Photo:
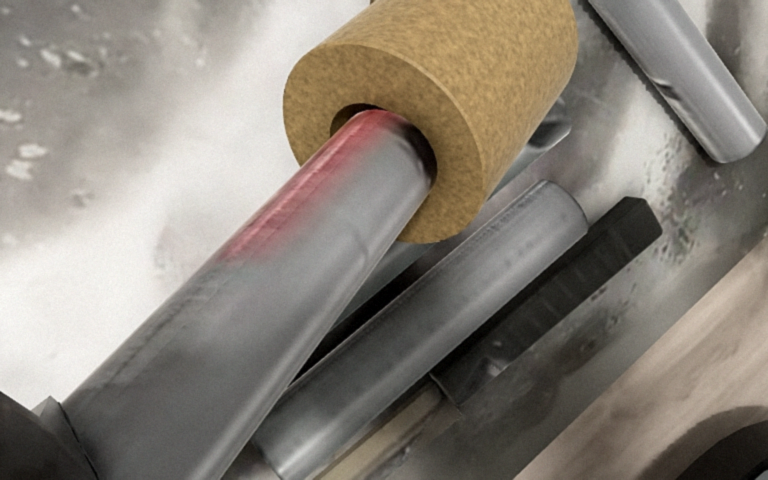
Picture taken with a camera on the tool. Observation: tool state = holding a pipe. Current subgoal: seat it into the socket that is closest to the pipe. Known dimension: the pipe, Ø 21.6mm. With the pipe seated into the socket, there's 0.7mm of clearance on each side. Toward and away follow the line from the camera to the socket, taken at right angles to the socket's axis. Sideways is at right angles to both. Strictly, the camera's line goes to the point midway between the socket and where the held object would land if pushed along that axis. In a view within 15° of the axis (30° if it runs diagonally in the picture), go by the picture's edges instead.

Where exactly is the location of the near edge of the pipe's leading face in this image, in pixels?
(417, 127)
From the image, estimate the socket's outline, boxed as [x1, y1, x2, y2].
[330, 103, 426, 198]
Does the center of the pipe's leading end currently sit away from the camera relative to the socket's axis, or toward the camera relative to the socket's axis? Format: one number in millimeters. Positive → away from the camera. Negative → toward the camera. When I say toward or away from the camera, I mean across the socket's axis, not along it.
-3.2
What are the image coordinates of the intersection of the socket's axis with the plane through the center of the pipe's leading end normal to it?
(372, 158)
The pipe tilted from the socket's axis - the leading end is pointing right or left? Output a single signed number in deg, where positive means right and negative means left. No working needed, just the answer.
-1.2
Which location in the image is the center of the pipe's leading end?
(387, 158)
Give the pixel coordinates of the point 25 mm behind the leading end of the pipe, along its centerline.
(324, 231)
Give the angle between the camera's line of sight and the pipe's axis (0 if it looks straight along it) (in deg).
42.8
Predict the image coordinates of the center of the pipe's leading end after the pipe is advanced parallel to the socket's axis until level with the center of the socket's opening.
(392, 153)
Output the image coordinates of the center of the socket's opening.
(376, 153)
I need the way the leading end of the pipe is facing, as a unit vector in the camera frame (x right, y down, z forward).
[0.45, -0.60, 0.66]
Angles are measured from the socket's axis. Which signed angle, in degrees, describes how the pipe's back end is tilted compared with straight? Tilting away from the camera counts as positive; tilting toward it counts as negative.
-3.7°
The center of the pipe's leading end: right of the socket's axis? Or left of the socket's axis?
right
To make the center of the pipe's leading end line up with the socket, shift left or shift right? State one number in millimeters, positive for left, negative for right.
2.3
